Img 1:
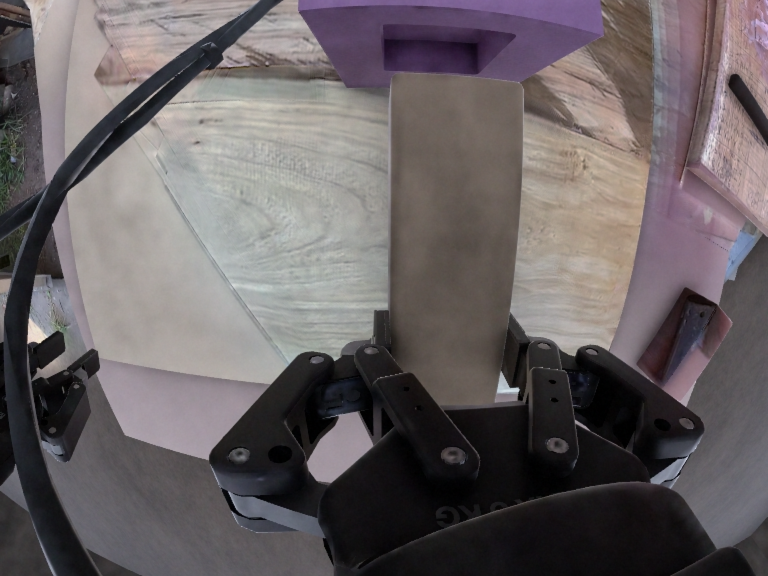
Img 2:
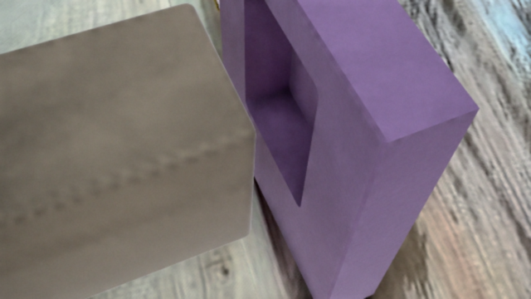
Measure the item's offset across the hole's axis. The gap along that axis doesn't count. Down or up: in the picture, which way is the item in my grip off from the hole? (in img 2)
down
